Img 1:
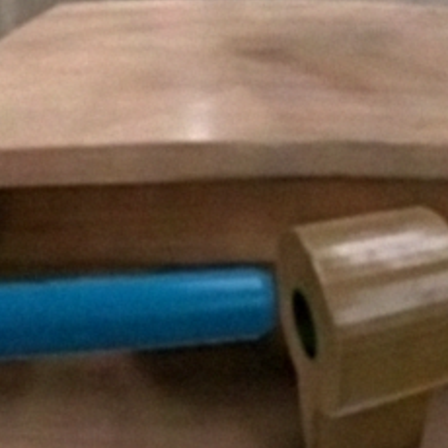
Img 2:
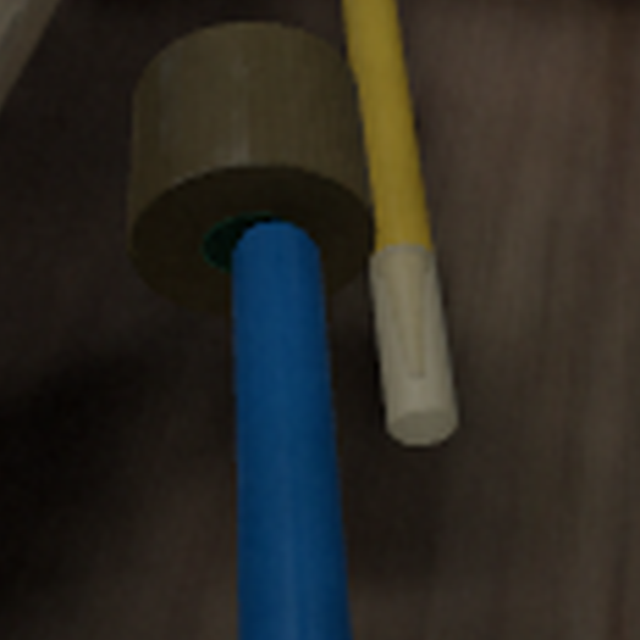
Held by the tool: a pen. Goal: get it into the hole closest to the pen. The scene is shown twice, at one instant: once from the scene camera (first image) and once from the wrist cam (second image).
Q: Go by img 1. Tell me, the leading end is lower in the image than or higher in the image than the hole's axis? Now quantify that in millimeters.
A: Higher, 6.8 mm
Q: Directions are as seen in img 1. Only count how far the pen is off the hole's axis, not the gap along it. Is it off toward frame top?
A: Yes
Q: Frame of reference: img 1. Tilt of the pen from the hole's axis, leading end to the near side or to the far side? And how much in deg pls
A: Far side, 5 degrees
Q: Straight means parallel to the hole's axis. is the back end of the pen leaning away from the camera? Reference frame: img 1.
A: no
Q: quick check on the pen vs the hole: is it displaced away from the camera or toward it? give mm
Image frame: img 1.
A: toward the camera, 10.8 mm
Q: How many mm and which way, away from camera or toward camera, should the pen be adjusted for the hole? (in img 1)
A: 10.8 mm away from the camera.
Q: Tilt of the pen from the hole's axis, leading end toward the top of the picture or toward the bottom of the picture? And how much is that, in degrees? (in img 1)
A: Down, 6 degrees
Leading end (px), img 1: (270, 300)
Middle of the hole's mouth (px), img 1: (303, 323)
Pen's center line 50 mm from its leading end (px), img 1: (40, 317)
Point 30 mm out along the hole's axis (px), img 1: (182, 350)
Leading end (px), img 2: (274, 244)
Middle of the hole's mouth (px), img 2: (253, 245)
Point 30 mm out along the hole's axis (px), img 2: (259, 394)
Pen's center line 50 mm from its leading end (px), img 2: (286, 506)
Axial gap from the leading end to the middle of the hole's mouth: 9.2 mm
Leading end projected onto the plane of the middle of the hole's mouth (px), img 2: (272, 202)
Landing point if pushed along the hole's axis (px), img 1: (309, 292)
